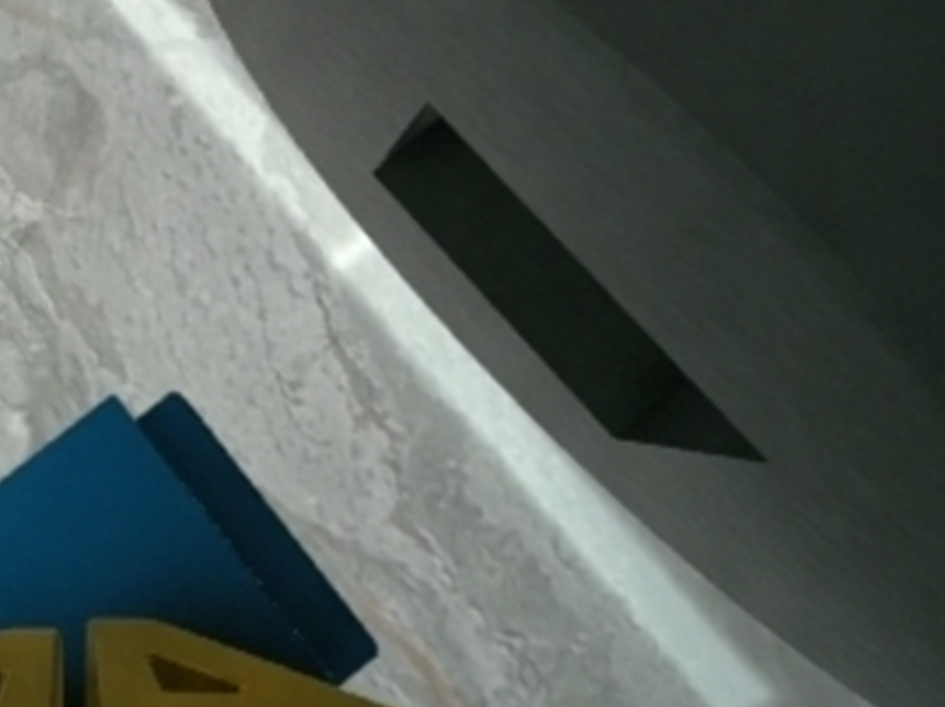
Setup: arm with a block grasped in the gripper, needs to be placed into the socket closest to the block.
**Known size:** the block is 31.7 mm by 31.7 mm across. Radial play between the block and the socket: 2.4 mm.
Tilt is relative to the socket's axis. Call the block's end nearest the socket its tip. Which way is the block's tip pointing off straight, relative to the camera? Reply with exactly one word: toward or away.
away
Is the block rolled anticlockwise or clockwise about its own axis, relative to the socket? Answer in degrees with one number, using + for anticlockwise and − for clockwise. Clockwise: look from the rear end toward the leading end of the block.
1
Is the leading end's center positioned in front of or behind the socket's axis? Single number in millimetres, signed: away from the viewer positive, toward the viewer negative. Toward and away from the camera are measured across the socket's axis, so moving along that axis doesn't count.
-1.5
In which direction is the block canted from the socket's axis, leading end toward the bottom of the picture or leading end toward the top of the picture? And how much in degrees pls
down, 1 degree
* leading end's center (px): (262, 511)
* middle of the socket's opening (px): (531, 289)
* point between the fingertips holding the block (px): (74, 683)
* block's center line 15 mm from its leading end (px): (132, 614)
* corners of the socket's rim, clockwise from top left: (427, 100), (771, 464), (613, 439), (371, 172)
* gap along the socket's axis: 32.2 mm
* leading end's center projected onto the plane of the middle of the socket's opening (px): (535, 287)
